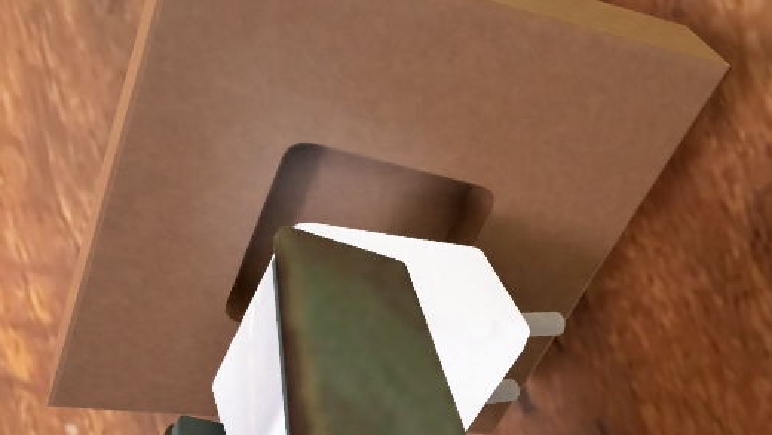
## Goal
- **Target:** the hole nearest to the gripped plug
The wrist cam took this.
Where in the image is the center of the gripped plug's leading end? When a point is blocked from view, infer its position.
[347, 314]
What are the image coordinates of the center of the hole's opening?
[359, 256]
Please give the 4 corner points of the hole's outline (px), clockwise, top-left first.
[288, 140], [507, 180], [416, 348], [216, 328]
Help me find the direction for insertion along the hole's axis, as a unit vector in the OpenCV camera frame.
[-0.20, -0.53, 0.82]
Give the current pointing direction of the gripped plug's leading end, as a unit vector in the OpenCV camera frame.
[-0.32, -0.57, 0.75]
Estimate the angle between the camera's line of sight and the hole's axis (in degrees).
45°
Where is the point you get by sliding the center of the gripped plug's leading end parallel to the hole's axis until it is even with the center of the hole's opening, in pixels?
[334, 261]
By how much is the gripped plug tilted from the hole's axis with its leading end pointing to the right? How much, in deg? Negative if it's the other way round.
-7
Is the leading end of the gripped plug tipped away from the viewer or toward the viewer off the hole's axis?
toward
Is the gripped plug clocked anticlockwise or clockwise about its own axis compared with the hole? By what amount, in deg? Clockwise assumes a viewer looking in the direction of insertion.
clockwise, 3°
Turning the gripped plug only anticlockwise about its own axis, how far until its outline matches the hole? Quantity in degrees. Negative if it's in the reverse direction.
3
